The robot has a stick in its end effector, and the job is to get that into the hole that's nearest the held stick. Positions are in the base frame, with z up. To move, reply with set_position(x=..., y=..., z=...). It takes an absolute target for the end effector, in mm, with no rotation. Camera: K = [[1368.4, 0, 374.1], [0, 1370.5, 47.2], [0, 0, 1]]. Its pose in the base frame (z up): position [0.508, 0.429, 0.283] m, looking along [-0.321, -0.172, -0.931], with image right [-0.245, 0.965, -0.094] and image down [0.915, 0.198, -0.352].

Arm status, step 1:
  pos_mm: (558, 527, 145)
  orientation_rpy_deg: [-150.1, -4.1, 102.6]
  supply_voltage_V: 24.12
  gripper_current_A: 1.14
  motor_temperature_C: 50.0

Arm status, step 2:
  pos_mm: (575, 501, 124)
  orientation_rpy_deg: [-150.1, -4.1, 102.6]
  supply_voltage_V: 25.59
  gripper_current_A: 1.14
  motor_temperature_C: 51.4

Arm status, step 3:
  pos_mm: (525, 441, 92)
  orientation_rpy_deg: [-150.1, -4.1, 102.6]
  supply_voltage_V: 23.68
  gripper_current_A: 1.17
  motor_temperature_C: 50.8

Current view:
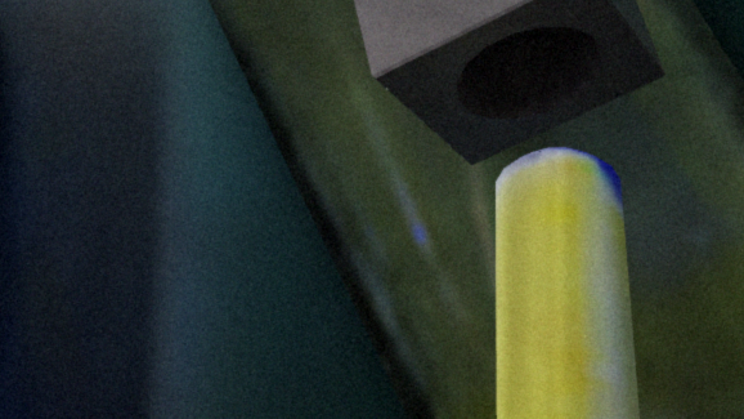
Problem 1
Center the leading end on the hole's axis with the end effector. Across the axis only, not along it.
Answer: set_position(x=524, y=441, z=96)
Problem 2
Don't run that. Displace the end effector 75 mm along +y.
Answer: set_position(x=525, y=516, z=92)
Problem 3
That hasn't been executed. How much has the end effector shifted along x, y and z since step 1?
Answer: (-33, -86, -53)
